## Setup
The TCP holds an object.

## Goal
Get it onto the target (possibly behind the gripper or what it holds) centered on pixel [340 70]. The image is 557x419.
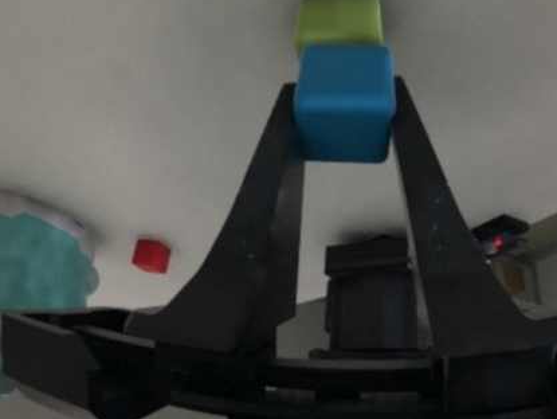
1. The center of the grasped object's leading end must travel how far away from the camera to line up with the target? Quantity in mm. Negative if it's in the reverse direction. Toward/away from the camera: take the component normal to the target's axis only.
-0.4
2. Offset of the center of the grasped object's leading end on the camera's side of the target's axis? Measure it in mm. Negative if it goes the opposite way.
-0.4
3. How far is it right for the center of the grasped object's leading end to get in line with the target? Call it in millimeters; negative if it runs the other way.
-1.9
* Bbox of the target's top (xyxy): [293, 37, 383, 98]
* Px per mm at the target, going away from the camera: 2.2
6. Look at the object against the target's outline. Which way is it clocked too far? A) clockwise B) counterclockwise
A
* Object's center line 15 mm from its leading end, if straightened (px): [345, 110]
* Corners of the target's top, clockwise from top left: [293, 44], [377, 37], [383, 93], [309, 98]
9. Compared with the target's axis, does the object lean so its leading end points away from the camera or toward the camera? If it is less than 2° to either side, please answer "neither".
Away
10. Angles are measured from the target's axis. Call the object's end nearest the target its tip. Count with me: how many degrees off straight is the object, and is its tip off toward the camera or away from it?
5 degrees, away from the camera.
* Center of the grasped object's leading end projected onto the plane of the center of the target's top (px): [346, 71]
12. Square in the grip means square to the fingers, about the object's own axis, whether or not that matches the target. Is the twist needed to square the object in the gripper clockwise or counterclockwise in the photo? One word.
counterclockwise
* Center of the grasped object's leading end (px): [346, 73]
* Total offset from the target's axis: 1.9 mm
